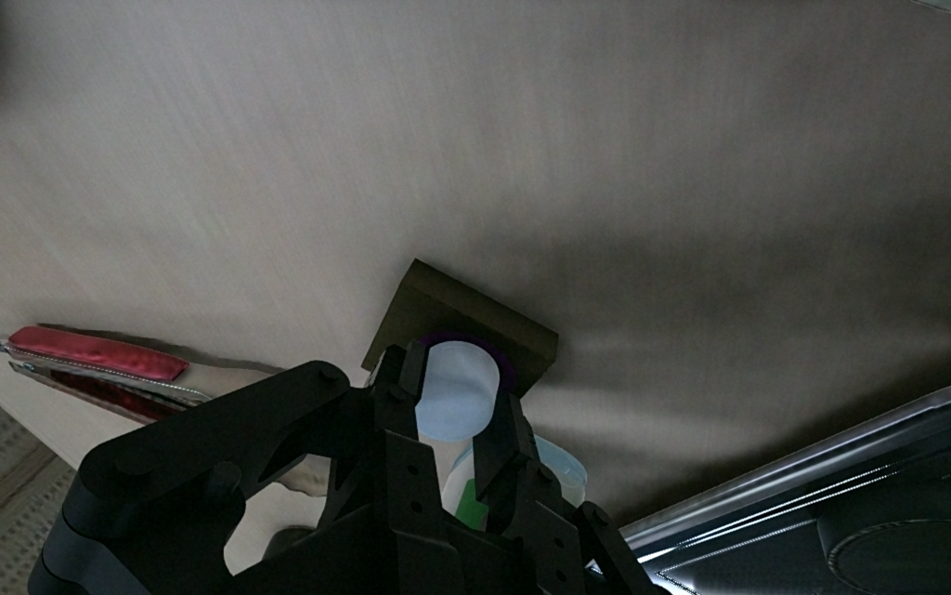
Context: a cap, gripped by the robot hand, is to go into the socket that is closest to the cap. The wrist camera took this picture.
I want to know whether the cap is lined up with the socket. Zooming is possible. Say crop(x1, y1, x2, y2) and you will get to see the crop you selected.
crop(390, 280, 570, 460)
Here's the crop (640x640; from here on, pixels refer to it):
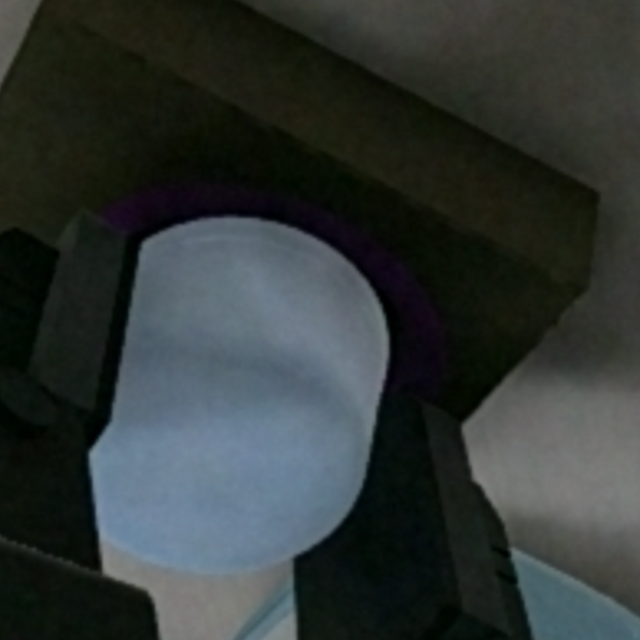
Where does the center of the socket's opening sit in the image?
[250, 332]
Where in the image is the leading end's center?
[239, 340]
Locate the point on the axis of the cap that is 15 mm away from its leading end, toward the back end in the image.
[225, 432]
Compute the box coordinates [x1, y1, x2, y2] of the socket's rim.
[98, 214, 407, 438]
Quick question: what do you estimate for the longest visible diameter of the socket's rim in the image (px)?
318
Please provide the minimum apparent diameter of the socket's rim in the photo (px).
209
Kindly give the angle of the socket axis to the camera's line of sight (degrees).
48
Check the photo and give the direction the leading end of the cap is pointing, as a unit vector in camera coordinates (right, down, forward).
[0.06, -0.46, 0.89]
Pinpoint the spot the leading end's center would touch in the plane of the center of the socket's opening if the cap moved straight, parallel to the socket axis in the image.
[251, 305]
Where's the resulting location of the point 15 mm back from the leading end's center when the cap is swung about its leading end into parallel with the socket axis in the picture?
[202, 448]
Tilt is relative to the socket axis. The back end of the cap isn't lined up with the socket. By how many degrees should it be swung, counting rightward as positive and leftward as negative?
-6°
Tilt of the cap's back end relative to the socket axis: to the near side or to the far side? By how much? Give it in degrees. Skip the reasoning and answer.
12° to the near side
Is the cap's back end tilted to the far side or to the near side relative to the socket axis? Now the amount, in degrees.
12° to the near side
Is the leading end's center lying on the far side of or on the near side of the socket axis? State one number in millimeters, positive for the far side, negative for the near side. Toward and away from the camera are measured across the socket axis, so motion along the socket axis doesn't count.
-4
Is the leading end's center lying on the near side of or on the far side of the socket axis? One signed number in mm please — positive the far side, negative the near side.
-4
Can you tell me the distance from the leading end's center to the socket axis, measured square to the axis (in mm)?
4
